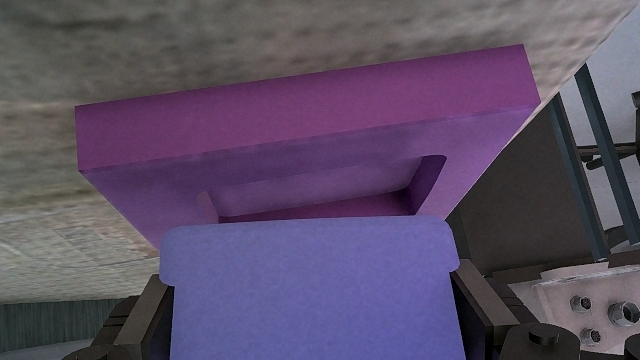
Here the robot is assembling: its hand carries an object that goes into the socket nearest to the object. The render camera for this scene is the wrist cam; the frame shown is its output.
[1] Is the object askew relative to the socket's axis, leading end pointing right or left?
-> right
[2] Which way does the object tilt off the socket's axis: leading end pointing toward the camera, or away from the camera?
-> away
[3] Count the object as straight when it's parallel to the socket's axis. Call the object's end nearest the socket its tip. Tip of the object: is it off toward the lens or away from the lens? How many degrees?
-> Away from the lens, 14°
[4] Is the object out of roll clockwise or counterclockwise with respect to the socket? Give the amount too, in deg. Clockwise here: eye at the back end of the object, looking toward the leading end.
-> 0 deg
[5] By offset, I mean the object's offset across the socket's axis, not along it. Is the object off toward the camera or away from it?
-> toward
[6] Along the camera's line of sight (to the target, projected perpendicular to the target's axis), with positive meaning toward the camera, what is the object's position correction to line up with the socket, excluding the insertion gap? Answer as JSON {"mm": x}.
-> {"mm": -20}
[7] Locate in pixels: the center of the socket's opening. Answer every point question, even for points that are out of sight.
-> (322, 207)
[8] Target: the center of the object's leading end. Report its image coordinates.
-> (309, 274)
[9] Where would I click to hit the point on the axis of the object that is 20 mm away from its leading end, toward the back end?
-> (312, 344)
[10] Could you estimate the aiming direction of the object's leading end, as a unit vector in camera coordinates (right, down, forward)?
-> [-0.05, -0.84, 0.53]
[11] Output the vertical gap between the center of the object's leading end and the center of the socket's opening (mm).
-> 24 mm
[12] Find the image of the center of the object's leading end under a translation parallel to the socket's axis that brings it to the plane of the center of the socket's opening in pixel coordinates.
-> (295, 193)
